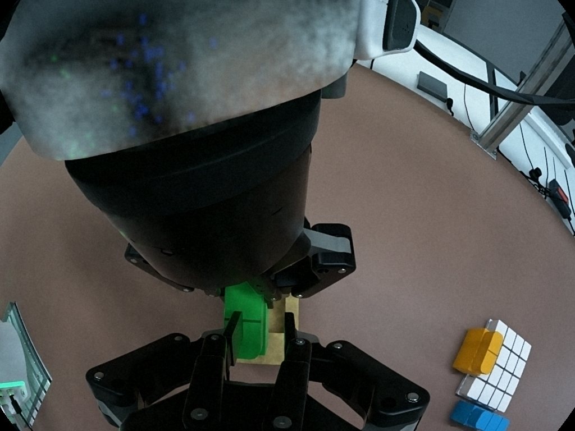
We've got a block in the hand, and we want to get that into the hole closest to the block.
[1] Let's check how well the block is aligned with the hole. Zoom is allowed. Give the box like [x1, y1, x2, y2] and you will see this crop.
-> [160, 250, 300, 390]
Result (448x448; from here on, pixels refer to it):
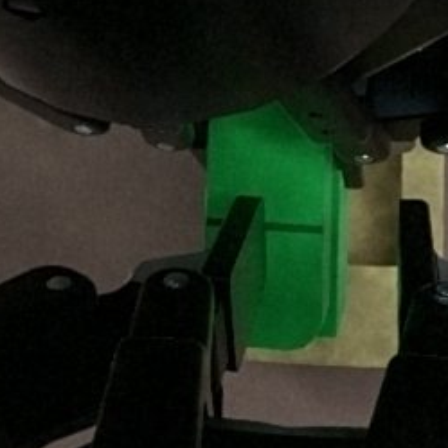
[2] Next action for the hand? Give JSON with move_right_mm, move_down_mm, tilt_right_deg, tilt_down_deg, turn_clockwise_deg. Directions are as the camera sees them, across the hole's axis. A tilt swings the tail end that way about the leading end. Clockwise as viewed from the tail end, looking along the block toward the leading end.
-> {"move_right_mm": 15.8, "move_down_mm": -10.7, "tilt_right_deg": 0, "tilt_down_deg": -5, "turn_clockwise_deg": 0}
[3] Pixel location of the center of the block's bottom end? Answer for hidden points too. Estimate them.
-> (295, 202)
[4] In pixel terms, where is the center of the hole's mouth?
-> (353, 172)
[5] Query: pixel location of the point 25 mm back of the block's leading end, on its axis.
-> (283, 211)
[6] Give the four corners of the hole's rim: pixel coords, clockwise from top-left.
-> (308, 77), (403, 80), (401, 266), (302, 263)
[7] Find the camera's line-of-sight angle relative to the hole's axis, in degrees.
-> 3
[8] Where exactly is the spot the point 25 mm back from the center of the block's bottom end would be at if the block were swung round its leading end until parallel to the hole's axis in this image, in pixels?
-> (283, 202)
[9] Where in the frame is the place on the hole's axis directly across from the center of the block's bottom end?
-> (348, 168)
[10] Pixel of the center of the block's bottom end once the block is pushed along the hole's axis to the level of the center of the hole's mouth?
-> (305, 202)
